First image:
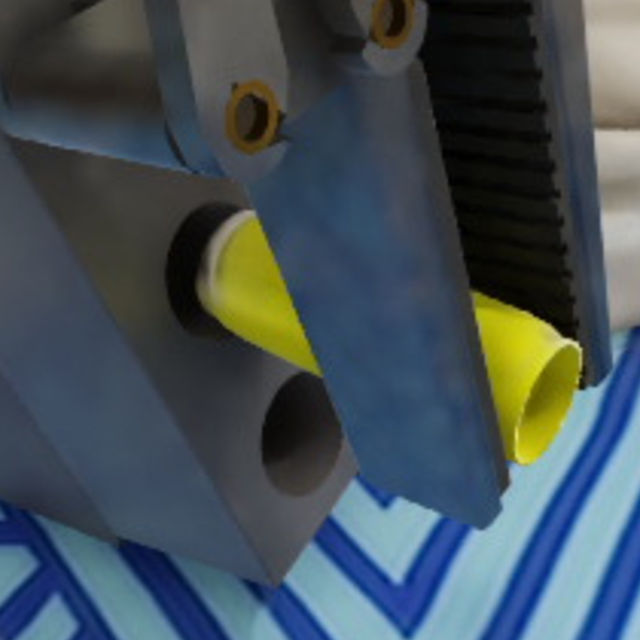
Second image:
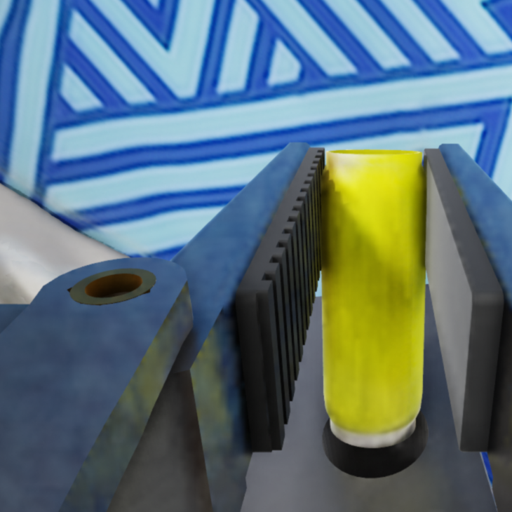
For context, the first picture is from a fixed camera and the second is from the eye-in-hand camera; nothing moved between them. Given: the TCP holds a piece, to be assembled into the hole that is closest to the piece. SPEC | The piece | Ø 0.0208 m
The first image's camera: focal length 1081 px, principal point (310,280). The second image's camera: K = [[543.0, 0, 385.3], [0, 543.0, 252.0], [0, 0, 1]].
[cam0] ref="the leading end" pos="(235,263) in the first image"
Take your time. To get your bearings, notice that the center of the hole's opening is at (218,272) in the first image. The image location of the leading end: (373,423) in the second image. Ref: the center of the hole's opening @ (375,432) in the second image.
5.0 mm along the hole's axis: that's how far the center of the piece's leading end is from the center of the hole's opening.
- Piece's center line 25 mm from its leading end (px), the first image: (357,318)
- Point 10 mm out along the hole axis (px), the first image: (262,275)
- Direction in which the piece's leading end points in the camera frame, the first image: [-0.77, -0.34, 0.54]
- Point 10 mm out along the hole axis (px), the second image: (371,399)
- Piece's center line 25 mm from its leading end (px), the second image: (373,312)
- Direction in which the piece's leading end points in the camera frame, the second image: [-0.01, 0.97, 0.23]
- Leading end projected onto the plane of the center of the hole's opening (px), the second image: (375,439)
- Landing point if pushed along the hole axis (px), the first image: (214,262)
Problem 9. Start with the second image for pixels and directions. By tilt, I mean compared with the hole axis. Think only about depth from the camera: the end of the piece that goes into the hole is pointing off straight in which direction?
Toward the camera
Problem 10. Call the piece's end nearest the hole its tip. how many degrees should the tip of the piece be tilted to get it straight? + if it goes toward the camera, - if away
-16.0°
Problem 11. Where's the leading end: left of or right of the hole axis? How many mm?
0.2 mm left
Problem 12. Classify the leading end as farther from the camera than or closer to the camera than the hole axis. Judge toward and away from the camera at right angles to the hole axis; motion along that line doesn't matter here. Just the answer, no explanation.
Closer
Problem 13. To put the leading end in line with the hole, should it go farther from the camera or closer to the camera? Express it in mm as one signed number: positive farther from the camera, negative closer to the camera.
+2.0
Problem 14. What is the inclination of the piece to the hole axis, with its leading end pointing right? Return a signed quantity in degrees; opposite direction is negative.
-6.5
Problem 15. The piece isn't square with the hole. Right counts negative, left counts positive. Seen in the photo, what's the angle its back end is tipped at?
-6.5°
